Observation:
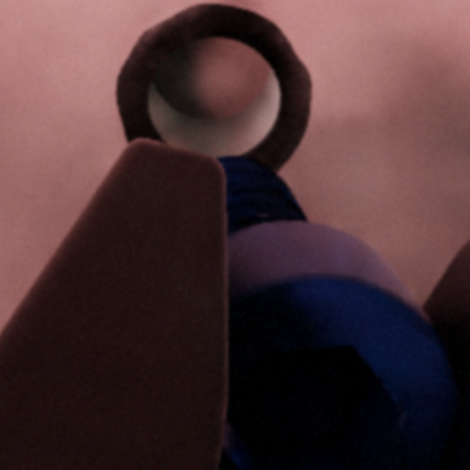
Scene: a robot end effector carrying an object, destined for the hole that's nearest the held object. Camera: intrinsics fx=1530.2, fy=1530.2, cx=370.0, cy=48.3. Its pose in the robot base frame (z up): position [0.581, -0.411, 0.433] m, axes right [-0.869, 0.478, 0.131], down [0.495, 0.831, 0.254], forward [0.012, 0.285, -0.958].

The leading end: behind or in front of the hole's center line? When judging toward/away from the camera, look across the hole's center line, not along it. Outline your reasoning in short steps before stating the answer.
Leading end at (226, 220), hole at (214, 101)
Gap along the axis ≈ 15.5 mm
Pushed straight in, it lands at (217, 137)
Its miss has a component of 35.9 px away from the viewer
Scale that way ≈ 14.27 px/mm
Offset = 35.9 / 14.27 = 2.5 mm
=> behind

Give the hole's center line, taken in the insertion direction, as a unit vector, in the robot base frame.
[0.00, 0.00, -1.00]

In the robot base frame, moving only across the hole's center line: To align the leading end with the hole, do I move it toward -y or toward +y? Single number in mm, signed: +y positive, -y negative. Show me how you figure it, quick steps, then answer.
Move to the right ≈ 0.1 mm, along [-0.91, 0.41, 0.00]
Move away from the viewer ≈ -2.5 mm, along [0.41, 0.91, 0.00]
y: 0.1 × 0.41 + -2.5 × 0.91 = -2.2 mm
=> -2.2

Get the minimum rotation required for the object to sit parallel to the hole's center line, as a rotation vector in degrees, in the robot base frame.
[-1, 6, 0]

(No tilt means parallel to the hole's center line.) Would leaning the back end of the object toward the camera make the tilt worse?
Yes

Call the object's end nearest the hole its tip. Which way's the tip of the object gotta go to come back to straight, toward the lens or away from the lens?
Toward

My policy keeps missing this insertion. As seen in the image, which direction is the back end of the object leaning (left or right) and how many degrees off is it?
Right, 5 degrees

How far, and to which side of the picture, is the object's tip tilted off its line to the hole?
5° to the left
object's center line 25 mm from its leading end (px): (299, 398)
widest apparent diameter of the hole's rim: 134 px
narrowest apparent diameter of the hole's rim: 125 px
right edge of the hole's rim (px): (280, 93)
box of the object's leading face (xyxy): [156, 152, 295, 287]
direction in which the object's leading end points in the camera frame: [-0.21, -0.19, 0.96]
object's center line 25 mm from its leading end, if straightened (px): (250, 436)
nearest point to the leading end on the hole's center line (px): (223, 179)
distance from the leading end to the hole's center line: 2.5 mm
